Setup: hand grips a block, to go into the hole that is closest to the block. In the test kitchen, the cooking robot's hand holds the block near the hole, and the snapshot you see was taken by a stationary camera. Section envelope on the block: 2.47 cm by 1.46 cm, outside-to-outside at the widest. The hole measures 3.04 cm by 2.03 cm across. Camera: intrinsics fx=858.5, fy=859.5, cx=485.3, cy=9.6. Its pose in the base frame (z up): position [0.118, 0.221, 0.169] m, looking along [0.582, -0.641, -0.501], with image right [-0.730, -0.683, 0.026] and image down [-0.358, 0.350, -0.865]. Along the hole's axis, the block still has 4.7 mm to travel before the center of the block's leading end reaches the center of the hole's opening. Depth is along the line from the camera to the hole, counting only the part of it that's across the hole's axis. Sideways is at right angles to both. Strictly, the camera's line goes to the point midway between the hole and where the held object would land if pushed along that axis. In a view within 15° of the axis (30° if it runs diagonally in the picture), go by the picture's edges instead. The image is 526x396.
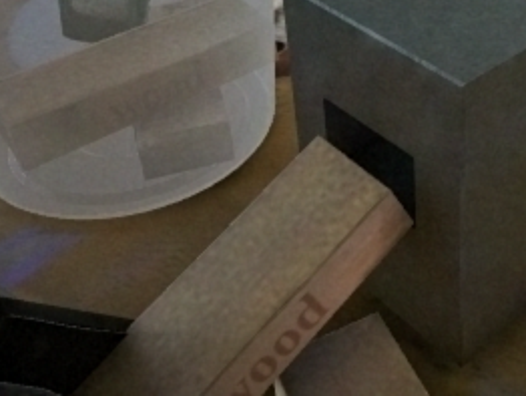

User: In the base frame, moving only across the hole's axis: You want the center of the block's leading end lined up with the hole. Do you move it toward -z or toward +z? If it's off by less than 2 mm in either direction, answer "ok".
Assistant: ok
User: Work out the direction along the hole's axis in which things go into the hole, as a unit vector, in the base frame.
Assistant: [0.00, -1.00, 0.00]
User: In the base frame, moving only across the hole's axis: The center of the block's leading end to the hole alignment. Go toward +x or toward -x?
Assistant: +x
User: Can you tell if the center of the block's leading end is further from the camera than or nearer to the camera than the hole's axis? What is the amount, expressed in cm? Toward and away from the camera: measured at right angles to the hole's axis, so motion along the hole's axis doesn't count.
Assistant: Nearer, 0.43 cm
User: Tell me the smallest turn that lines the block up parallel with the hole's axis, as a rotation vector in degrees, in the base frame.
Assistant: [25, 0, 2]
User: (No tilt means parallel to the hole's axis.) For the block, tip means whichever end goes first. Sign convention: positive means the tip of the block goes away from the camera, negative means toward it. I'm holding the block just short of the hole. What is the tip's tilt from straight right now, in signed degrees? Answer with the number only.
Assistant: -20
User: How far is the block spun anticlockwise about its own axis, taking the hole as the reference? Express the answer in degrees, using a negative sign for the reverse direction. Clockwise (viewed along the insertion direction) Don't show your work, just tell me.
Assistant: 0
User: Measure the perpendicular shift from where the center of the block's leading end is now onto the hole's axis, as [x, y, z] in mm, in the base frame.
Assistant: [4.9, 0.0, -1.3]
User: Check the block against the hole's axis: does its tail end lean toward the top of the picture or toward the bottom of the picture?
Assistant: Down
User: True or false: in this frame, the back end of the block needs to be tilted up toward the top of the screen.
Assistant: True
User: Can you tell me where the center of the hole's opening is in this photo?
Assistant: (368, 162)
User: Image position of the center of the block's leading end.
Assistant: (366, 177)
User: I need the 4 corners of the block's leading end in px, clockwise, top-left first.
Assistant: (318, 133), (390, 189), (415, 223), (344, 167)
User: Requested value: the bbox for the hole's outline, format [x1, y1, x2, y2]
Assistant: [322, 96, 416, 230]
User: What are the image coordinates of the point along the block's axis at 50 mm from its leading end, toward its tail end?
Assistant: (186, 369)
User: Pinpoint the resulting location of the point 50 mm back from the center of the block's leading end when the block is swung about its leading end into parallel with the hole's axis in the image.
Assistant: (148, 312)
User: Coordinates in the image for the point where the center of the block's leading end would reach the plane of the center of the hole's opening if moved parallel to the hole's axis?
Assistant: (382, 167)
